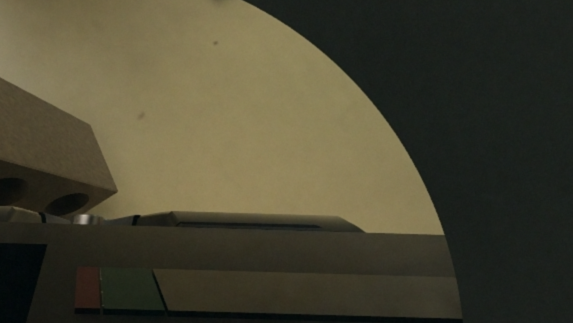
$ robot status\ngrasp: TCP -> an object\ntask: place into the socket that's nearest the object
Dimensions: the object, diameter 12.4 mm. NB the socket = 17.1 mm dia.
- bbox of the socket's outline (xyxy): [43, 193, 89, 216]
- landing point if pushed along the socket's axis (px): (80,198)
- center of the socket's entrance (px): (66,205)
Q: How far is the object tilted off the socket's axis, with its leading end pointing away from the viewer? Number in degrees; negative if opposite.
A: -12
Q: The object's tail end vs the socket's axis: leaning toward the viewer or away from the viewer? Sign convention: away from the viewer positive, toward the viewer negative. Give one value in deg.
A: 12
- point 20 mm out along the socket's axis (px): (84,256)
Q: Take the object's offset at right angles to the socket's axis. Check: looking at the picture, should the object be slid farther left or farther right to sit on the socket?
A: Farther left
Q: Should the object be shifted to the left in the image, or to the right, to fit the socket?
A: It should be shifted to the left.
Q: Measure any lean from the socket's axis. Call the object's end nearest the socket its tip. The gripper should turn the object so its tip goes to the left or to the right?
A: So the tip goes to the left.
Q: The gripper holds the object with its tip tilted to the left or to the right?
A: The tip is tilted to the right.
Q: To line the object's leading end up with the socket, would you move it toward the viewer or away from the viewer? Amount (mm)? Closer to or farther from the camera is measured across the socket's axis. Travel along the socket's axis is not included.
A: away, 1.5 mm
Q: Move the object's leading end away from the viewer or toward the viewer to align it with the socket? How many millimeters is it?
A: away, 1.5 mm
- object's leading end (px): (86,216)
